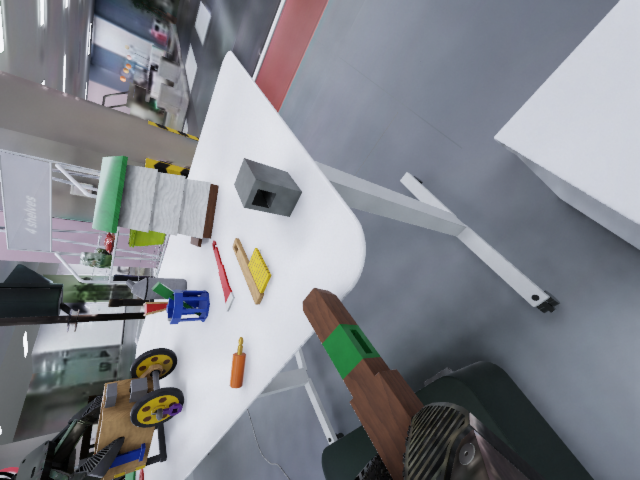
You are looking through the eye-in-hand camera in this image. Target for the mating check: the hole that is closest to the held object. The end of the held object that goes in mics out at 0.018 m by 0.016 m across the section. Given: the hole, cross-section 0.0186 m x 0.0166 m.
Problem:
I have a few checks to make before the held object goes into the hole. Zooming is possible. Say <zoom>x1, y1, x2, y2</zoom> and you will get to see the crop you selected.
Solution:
<zoom>120, 130, 440, 450</zoom>
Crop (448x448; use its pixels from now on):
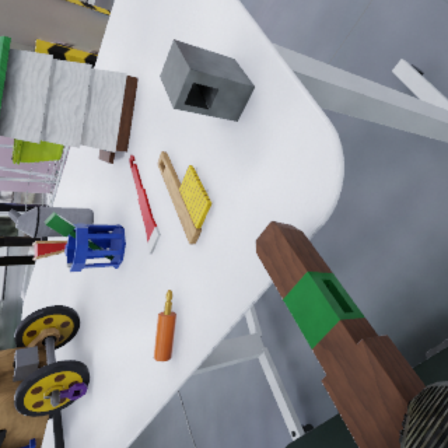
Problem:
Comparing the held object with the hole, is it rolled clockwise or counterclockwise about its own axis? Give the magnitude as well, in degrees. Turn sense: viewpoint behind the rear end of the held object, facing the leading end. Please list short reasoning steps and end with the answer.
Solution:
Across its leading end, its midline runs from (265, 242) to (282, 221)
Matched to the hole, that would run from (267, 242) to (280, 221)
So it's rolled about 12° clockwise
So: 12° clockwise
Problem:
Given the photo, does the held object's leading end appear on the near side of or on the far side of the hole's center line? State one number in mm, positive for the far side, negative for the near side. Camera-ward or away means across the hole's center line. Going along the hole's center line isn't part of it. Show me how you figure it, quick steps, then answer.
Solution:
Leading end at (273, 232), hole at (201, 96)
Gap along the axis ≈ 116.3 mm
Pushed straight in, it lands at (201, 96)
Its miss has a component of 0.3 px to the near side
Scale that way ≈ 1.26 px/mm
Offset = 0.3 / 1.26 = 0.2 mm
So: -0.2
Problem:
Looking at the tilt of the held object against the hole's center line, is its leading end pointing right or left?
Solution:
Left
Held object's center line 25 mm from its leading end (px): (302, 276)
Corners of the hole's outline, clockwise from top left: (193, 82), (219, 89), (209, 109), (184, 104)
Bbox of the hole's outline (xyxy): [184, 82, 219, 109]
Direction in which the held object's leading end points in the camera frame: [-0.48, -0.58, 0.66]
